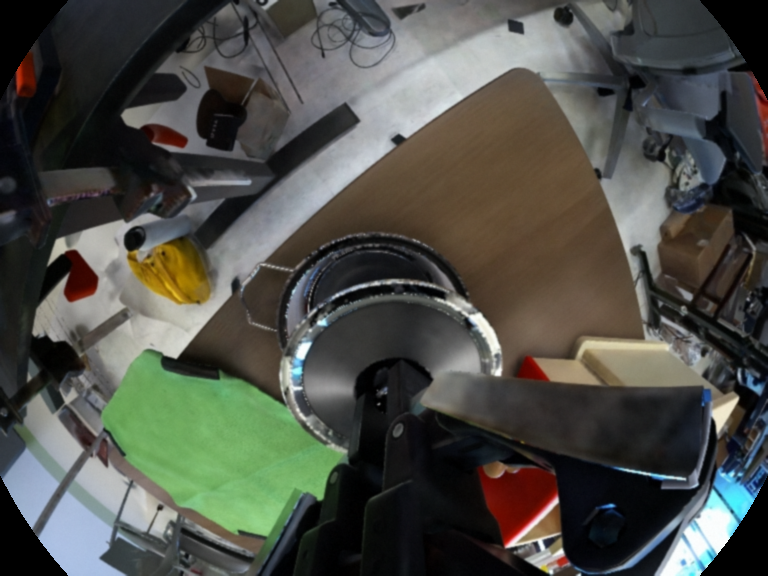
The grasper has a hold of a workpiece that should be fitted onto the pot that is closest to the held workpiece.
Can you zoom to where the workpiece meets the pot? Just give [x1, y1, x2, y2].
[220, 140, 560, 480]
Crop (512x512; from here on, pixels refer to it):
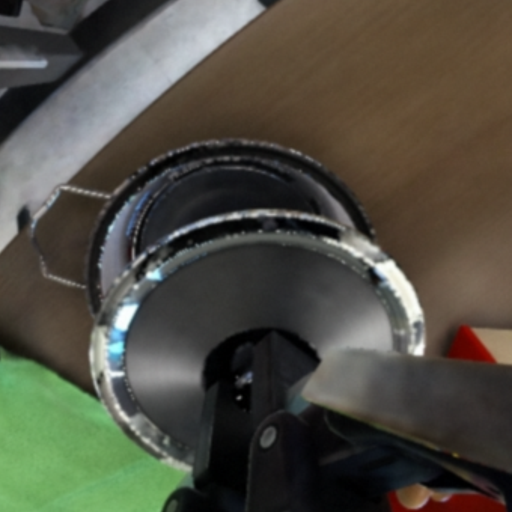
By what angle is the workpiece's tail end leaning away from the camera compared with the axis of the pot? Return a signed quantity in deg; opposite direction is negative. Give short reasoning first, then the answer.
If it were straight, the workpiece would be seen about 39° from end-on
It's seen about 38° from end-on
Its tail end leans 39 - 38 = 1° nearer to the camera, so its leading end points further from the camera
Answer: -1
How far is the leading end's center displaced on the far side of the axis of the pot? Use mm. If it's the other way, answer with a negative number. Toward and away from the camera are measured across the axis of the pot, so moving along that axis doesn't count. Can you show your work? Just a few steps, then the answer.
Leading end at [261, 370], pot at [234, 293]
Gap along the axis ≈ 25.0 mm
Pushed straight on, it lands at [255, 324]
Its miss has a component of 32.9 px further from the camera
Scale that way ≈ 2.56 px/mm
Offset = 32.9 / 2.56 = 12.9 mm
Answer: 12.9
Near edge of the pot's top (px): [219, 138]
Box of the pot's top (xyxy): [82, 140, 382, 404]
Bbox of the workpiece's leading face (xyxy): [116, 233, 400, 463]
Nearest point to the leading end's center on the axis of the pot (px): [236, 336]
